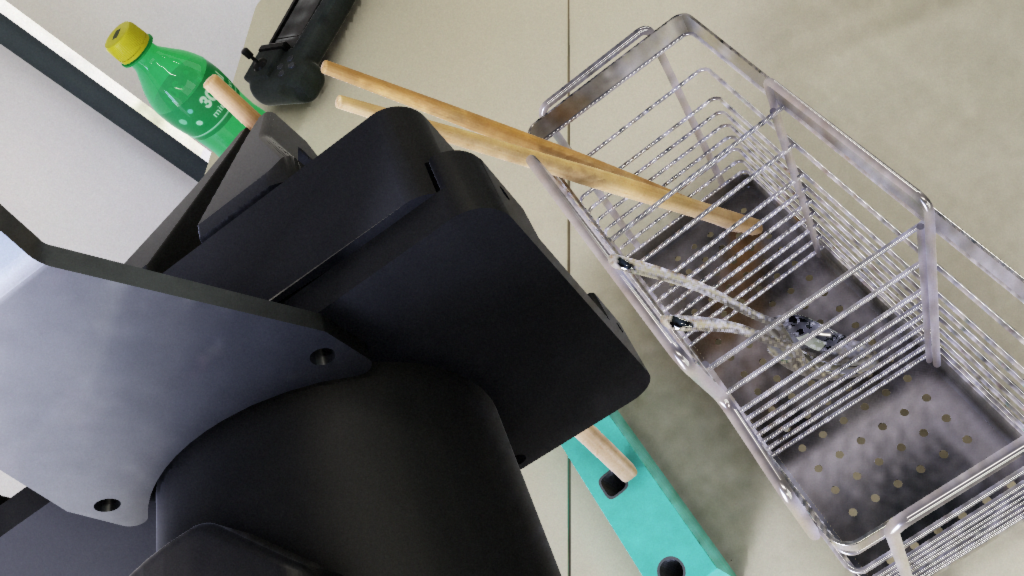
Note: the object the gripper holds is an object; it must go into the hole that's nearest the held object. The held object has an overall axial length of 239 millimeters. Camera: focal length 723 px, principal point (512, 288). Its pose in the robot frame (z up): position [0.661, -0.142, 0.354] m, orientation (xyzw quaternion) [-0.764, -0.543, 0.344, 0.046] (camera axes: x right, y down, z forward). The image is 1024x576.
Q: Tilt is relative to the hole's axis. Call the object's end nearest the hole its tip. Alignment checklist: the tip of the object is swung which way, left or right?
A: right
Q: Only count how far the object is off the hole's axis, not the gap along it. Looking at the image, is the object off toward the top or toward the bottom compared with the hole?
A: It's off toward the top of the image.
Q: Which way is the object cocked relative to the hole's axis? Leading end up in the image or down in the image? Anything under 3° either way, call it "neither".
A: Down
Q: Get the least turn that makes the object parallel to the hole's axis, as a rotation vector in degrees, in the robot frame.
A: [-2, 10, 0]
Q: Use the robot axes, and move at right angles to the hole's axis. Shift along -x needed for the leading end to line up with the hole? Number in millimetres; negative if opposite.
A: -2
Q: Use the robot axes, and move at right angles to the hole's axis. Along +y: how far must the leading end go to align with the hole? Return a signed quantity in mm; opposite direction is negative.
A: -9
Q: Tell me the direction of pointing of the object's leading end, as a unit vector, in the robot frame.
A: [0.17, 0.03, -0.99]
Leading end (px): (627, 472)
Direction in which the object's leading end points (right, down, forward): [0.52, 0.56, 0.64]
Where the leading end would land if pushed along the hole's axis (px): (629, 473)
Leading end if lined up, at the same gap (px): (611, 482)
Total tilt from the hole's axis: 10°
